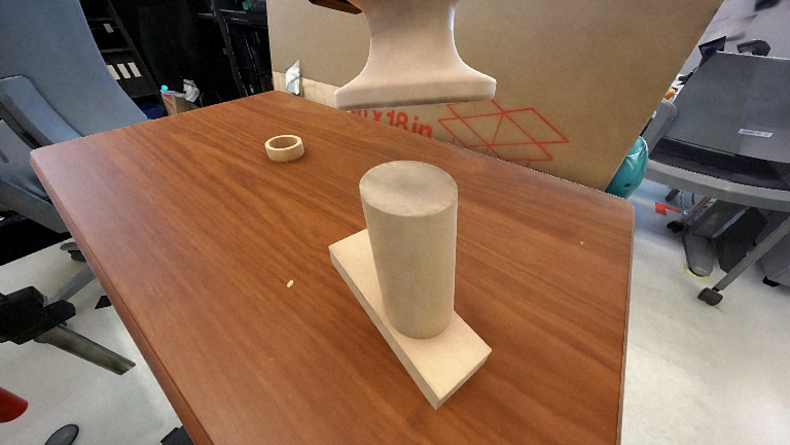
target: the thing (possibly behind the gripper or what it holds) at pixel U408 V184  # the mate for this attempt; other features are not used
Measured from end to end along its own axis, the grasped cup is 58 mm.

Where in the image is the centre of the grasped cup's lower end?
(413, 106)

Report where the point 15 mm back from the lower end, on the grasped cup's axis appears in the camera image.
(411, 39)

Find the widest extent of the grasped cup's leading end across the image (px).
157 px

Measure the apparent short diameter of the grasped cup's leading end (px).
3 px

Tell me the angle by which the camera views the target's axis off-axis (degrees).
57 deg

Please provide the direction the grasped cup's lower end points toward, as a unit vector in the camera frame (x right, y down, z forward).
[0.06, 0.91, 0.40]

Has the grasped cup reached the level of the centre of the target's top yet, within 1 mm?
No

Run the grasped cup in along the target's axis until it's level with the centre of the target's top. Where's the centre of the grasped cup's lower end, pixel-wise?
(408, 177)

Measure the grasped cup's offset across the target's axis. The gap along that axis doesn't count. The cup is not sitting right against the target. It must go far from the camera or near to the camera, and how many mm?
Near to the camera, by 3.9 mm.

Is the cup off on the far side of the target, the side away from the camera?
Yes

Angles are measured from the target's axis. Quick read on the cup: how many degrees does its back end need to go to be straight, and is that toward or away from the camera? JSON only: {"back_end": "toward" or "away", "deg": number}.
{"back_end": "toward", "deg": 18}

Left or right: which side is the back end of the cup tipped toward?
Left

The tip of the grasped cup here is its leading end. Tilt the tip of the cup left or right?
Left
